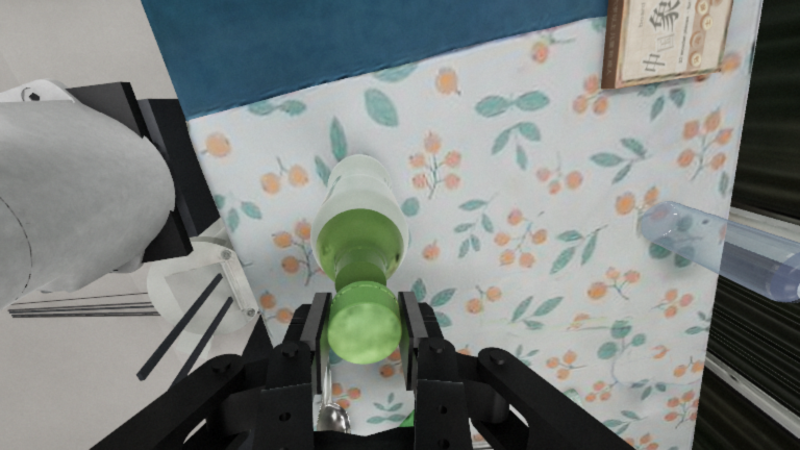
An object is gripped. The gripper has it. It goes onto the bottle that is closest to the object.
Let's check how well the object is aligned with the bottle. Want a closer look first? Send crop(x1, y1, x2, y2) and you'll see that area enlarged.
crop(320, 240, 430, 350)
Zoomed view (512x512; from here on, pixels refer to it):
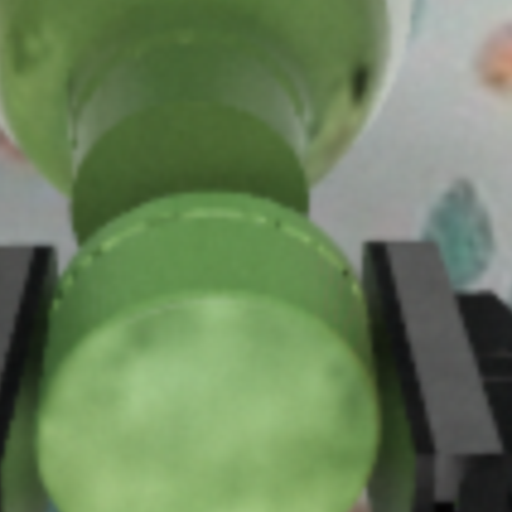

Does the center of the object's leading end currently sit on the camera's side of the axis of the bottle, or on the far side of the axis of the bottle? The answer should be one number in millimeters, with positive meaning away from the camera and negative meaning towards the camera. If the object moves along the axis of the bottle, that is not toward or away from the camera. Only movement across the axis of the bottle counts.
2.3
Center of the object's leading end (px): x=208, y=331
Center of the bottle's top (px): x=190, y=207
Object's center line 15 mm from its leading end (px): x=209, y=431
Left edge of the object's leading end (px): x=46, y=338
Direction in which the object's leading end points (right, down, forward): [-0.10, -0.34, 0.93]
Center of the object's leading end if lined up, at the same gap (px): x=192, y=311
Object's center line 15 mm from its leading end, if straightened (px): x=211, y=431
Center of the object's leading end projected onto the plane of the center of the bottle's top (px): x=205, y=226
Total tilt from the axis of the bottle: 0.8°
